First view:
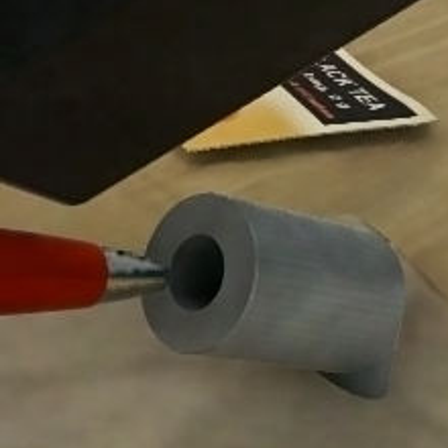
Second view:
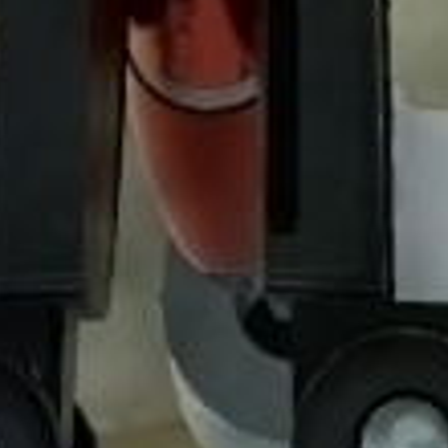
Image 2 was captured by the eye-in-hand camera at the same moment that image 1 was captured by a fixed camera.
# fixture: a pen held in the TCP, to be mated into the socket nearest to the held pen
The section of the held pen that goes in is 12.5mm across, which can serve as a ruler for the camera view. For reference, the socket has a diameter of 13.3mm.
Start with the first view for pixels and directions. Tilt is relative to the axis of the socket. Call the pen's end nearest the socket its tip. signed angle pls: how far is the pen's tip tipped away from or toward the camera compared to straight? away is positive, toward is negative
-1.6°
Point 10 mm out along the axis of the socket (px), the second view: (301, 269)
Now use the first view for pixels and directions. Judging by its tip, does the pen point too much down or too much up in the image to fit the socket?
up
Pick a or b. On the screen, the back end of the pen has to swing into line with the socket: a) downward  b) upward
b
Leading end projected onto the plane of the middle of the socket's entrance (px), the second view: (236, 299)
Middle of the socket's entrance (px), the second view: (300, 291)
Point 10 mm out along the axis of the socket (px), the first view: (152, 264)
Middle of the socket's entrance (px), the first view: (196, 272)
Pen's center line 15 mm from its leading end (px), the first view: (87, 274)
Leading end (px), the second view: (234, 271)
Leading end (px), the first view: (163, 277)
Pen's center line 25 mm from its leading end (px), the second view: (224, 171)
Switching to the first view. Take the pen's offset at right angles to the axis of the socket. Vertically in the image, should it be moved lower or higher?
Higher
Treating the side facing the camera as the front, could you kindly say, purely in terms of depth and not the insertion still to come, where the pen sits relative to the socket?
In front of it
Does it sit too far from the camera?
No.
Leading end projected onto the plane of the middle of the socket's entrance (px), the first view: (218, 286)
